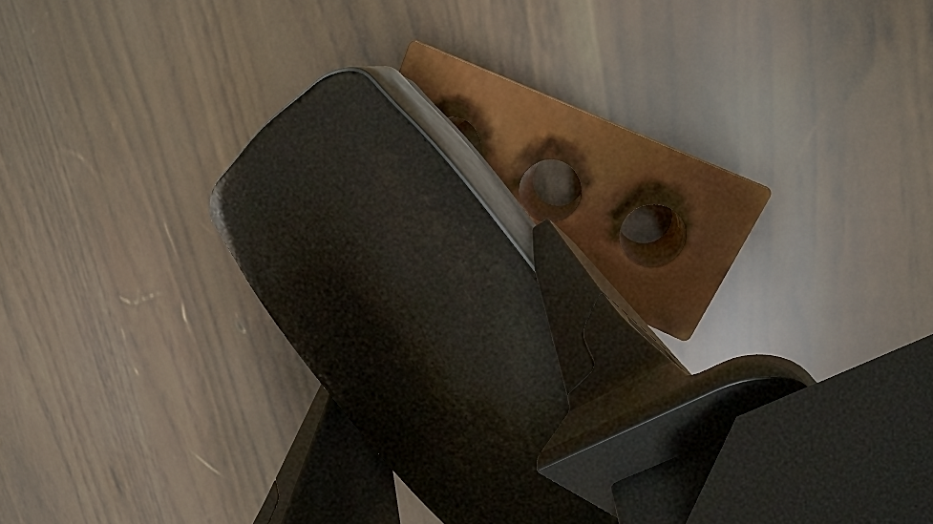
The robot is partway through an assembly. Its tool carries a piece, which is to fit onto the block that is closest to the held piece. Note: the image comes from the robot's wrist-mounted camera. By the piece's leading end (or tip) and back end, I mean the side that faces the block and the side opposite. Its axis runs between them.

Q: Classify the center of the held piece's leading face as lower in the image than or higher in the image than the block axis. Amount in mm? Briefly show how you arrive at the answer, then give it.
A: Leading end at x=463, y=297, block at x=549, y=191
Gap along the axis ≈ 23.0 mm
Pushed straight on, it lands at x=479, y=277
Its miss has a component of 88.4 px toward the bottom of the picture
Scale that way ≈ 3.62 px/mm
Offset = 88.4 / 3.62 = 24.4 mm
=> Lower, 24.4 mm

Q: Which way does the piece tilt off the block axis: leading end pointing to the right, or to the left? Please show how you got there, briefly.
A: Leading end at x=463, y=297
20 mm back along its center line: x=437, y=330
If it were straight, that would be at x=445, y=319
The difference has a component of 8.2 px to the left
At about 4.4 px/mm, that's 8.2 / 4.4 = 1.9 mm
Its back end leans asin(1.9 / 20) = 5° that way, so its leading end points to the right
=> Right

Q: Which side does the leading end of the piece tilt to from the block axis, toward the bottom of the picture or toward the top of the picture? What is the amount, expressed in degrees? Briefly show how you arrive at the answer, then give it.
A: Leading end at x=463, y=297
20 mm back along its center line: x=437, y=330
If it were straight, that would be at x=445, y=319
The difference has a component of 12.2 px toward the bottom of the picture
At about 4.32 px/mm, that's 12.2 / 4.32 = 2.8 mm
Its back end leans asin(2.8 / 20) = 8° that way, so its leading end points toward the top of the picture
=> Up, 8 deg

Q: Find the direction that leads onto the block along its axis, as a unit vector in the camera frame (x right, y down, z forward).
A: [0.24, -0.23, 0.94]

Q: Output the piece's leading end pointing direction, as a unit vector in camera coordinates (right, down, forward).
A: [0.32, -0.36, 0.88]
